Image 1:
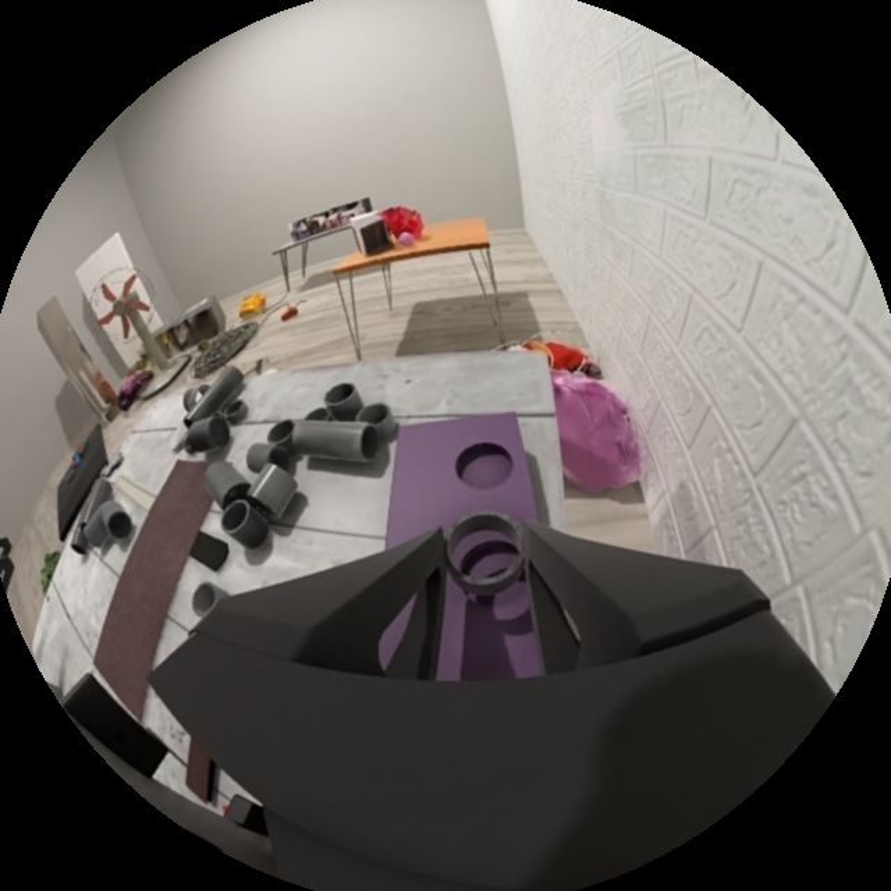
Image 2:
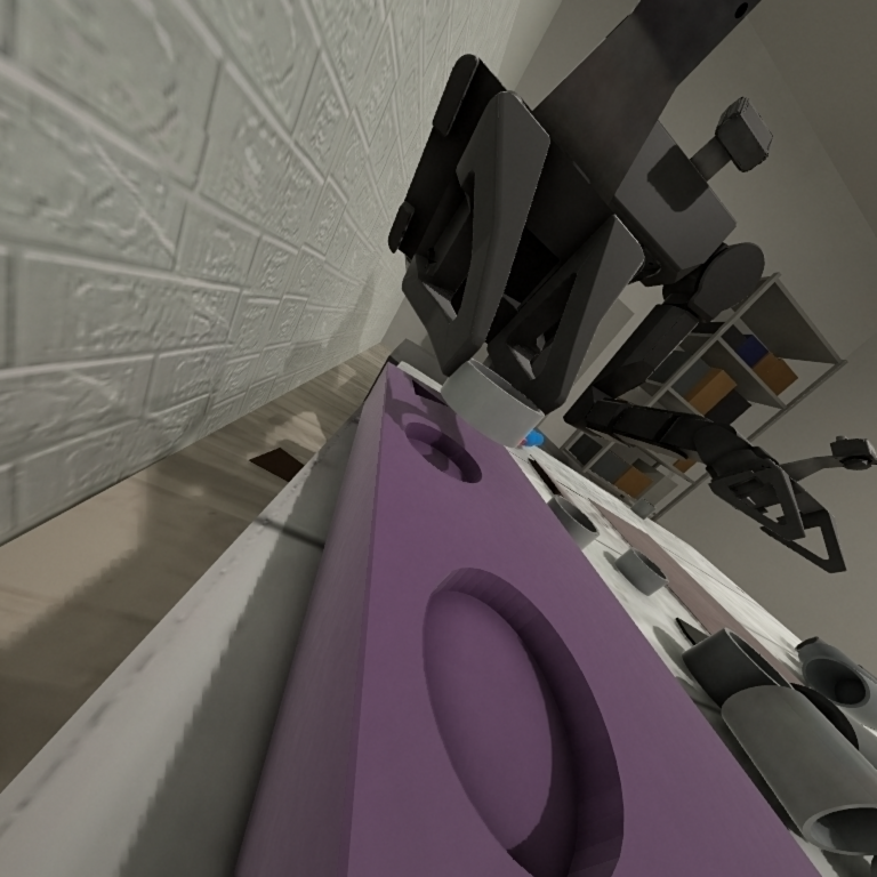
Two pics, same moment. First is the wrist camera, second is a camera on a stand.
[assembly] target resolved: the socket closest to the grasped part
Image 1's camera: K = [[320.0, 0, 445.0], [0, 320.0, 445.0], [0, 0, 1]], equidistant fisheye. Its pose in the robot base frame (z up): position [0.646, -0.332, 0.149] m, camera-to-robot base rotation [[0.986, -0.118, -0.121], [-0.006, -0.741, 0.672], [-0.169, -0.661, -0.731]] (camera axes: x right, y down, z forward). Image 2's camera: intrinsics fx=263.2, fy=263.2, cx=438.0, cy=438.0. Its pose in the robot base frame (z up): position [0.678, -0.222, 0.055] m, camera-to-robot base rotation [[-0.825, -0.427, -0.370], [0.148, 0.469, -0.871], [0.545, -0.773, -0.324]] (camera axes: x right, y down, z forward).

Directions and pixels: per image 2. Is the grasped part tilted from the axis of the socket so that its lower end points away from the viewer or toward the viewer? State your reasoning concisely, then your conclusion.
If it were straight, the grasped part would be seen about 80° from end-on
It's seen about 77° from end-on
Its tail end leans 80 - 77 = 3° toward the viewer, so its lower end points away from the viewer
Answer: away
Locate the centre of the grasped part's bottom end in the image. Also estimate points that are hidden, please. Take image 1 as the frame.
(485, 559)
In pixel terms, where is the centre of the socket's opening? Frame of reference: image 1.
(493, 572)
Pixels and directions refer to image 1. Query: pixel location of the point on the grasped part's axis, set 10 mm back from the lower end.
(483, 546)
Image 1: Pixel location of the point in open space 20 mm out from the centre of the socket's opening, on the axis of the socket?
(491, 553)
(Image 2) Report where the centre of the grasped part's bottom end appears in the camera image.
(479, 415)
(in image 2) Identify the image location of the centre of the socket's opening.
(444, 450)
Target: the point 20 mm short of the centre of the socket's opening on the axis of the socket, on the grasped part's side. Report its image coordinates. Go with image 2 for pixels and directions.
(484, 396)
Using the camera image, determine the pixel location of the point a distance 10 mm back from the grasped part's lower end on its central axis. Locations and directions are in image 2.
(501, 387)
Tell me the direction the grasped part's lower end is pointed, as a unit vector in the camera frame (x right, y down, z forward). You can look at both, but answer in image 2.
[-0.55, 0.74, 0.39]
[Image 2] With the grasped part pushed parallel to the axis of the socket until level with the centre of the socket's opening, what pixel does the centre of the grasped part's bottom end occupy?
(451, 453)
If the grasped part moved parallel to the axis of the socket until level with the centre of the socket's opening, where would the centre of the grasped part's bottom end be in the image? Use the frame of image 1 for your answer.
(487, 572)
